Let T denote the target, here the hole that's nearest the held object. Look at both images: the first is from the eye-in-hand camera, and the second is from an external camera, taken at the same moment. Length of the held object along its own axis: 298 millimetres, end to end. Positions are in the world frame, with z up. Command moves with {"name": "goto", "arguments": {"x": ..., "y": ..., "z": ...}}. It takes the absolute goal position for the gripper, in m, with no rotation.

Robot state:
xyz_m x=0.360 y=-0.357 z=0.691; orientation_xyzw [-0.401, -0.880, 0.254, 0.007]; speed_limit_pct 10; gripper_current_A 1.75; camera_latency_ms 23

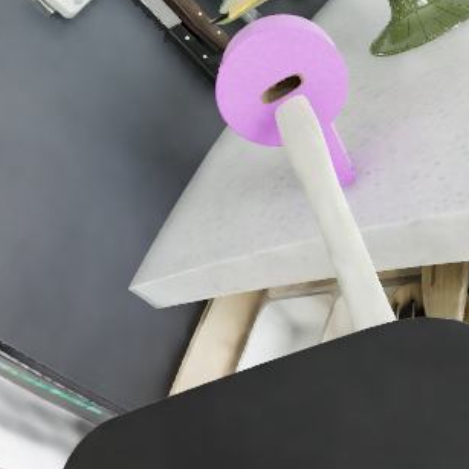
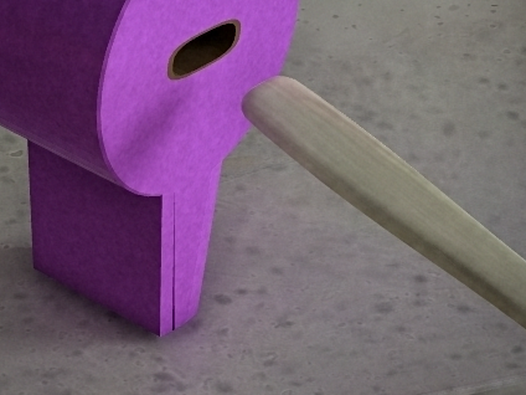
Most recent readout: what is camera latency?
23 ms
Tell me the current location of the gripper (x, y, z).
x=0.360 y=-0.357 z=0.691
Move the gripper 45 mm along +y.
{"name": "goto", "arguments": {"x": 0.360, "y": -0.312, "z": 0.691}}
